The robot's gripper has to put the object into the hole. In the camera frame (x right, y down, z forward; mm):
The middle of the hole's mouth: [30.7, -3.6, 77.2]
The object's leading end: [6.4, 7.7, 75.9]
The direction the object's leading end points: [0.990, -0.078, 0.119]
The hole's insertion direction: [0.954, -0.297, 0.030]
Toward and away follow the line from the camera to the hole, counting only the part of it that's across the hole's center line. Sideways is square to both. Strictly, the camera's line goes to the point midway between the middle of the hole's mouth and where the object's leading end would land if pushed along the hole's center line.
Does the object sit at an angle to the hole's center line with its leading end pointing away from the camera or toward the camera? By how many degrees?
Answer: Away, 6°

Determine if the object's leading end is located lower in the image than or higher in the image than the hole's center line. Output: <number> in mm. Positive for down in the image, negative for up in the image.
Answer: 4

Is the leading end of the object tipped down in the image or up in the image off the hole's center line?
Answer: Down
